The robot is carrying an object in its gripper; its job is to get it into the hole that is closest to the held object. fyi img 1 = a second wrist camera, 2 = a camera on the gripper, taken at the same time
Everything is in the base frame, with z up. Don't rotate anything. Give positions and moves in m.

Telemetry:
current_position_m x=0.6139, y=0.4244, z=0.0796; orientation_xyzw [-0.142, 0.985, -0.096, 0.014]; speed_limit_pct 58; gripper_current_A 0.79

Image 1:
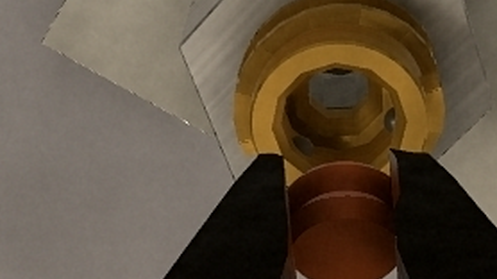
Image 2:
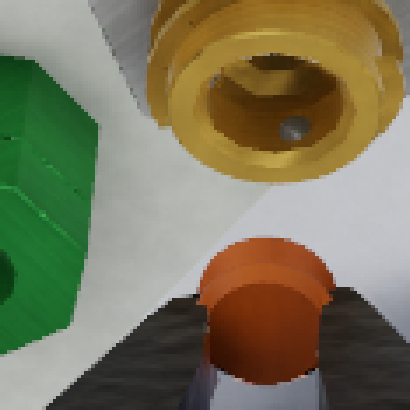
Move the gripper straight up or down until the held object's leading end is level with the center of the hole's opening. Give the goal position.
x=0.6139, y=0.4244, z=0.0601
